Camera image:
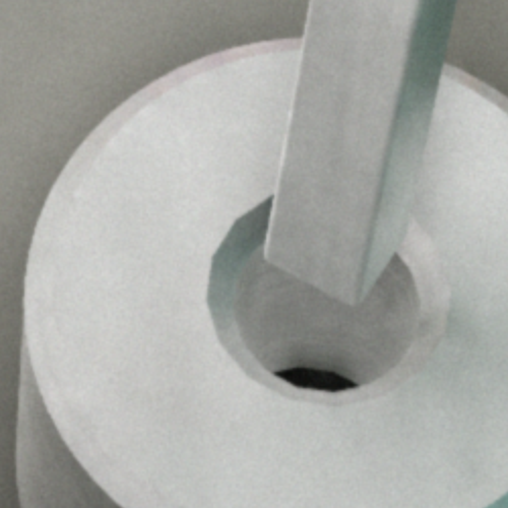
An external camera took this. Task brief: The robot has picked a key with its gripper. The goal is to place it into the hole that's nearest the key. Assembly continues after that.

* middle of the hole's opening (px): (328, 294)
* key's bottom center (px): (334, 248)
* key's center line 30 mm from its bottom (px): (381, 13)
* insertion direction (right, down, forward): [-0.11, 0.41, 0.91]
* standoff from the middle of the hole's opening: 5 mm
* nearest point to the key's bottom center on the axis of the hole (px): (332, 268)
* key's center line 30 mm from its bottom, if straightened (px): (362, 60)
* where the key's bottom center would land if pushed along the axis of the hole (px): (330, 275)

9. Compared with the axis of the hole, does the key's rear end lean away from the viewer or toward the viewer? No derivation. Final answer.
away

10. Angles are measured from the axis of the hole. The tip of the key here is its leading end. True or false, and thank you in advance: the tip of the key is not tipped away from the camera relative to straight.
True

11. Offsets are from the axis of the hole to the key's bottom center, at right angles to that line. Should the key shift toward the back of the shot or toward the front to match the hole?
Toward the front

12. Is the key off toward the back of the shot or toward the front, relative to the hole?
Toward the back

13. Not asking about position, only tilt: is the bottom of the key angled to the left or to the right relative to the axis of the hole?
left

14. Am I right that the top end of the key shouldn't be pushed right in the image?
Yes
